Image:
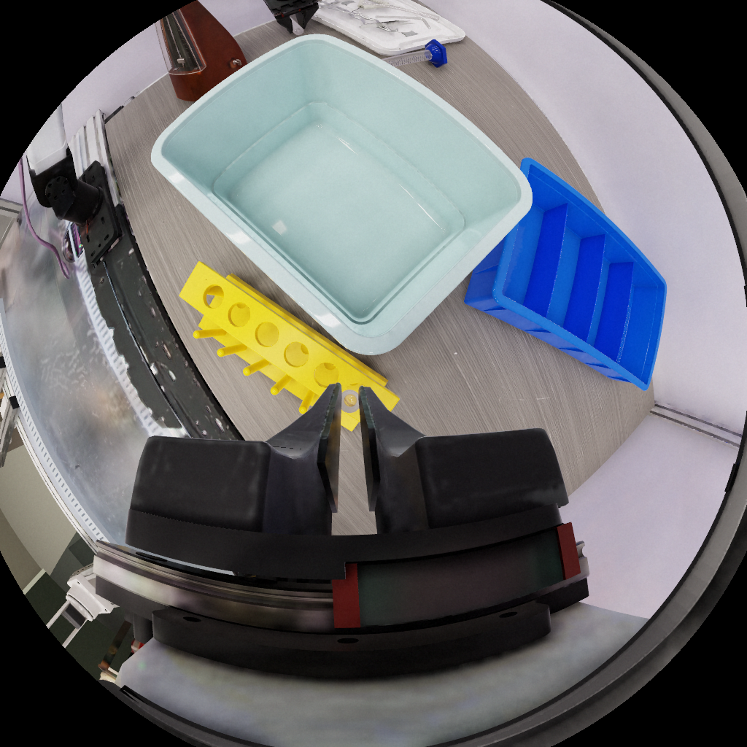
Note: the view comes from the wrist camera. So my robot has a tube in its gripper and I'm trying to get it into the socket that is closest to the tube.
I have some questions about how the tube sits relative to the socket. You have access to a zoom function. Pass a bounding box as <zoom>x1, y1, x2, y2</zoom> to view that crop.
<zoom>300, 340, 400, 440</zoom>
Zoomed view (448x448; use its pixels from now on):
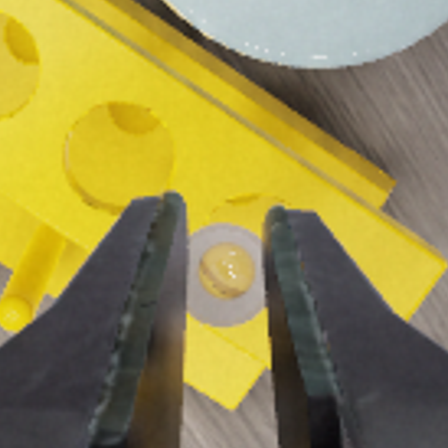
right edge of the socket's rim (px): (309, 247)

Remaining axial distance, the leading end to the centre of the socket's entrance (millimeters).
Hard to tell from nearly end-on: about 11 to 37 mm. A side view would help.
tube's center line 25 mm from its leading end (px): (226, 271)

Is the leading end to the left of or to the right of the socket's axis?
left

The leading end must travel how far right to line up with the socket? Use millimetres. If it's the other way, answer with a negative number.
+6
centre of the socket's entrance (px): (254, 248)

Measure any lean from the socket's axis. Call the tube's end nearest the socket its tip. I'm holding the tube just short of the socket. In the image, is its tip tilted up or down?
Down

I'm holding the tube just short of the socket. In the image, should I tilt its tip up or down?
Up
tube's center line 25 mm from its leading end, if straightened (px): (230, 312)
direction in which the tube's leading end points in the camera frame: [-0.07, 0.09, 0.99]

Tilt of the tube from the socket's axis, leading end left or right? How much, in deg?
right, 1°
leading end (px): (227, 270)
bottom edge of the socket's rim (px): (255, 301)

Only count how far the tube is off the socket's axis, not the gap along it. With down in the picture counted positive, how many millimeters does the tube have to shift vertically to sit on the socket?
4 mm

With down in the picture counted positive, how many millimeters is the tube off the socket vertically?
-4 mm
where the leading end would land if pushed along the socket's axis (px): (223, 230)
